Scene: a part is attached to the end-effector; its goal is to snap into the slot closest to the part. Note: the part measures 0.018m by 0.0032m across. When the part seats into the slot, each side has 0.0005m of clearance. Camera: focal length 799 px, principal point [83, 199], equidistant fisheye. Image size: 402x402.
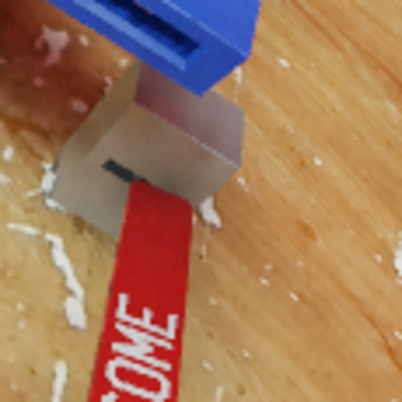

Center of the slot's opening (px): [134, 179]
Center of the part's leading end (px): [161, 191]
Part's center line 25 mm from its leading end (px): [153, 250]
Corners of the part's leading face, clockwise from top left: [134, 176], [191, 200], [188, 205], [131, 181]
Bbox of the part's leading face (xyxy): [131, 176, 191, 205]
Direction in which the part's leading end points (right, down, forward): [0.15, -0.58, 0.80]
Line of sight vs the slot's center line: 42 degrees
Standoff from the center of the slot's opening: 3.7 mm
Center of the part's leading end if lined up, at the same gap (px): [132, 189]
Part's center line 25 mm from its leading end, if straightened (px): [149, 259]
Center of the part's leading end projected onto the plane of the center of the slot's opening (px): [163, 182]
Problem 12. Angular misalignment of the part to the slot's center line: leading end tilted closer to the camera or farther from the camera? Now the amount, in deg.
7 degrees farther
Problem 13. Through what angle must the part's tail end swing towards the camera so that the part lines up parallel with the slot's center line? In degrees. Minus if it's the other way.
-7
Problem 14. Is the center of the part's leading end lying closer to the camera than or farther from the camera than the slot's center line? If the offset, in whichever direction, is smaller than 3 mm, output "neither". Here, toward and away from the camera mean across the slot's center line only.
neither
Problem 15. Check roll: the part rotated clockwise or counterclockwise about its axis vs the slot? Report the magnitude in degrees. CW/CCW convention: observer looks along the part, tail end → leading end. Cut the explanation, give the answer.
11 degrees counterclockwise
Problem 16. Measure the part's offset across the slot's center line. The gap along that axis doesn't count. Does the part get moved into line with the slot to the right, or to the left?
left
